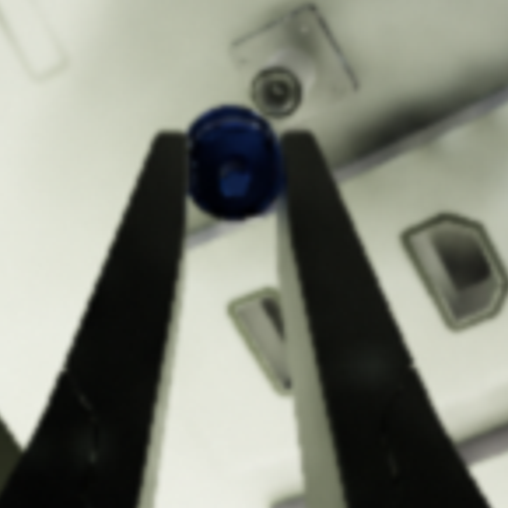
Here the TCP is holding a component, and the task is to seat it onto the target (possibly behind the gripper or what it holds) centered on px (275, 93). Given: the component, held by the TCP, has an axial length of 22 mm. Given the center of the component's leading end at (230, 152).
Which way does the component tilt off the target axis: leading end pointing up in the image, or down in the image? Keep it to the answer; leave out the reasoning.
Down
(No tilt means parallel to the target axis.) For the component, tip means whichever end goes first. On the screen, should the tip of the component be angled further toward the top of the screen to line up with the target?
Yes
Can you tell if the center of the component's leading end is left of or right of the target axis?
Left
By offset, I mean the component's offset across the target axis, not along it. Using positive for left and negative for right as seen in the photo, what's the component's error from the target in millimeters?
+3.9 mm
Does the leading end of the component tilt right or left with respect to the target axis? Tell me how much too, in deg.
15° left
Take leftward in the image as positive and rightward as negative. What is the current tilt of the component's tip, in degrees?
15°
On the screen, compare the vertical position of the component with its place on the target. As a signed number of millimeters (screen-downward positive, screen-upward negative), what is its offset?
+5.2 mm
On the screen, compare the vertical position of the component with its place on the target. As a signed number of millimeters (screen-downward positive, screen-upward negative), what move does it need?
-5.2 mm
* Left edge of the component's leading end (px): (180, 151)
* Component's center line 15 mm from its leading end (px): (234, 173)
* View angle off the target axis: 18°
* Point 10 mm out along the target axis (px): (263, 110)
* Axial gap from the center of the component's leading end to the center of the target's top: 15.1 mm
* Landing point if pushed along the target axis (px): (251, 123)
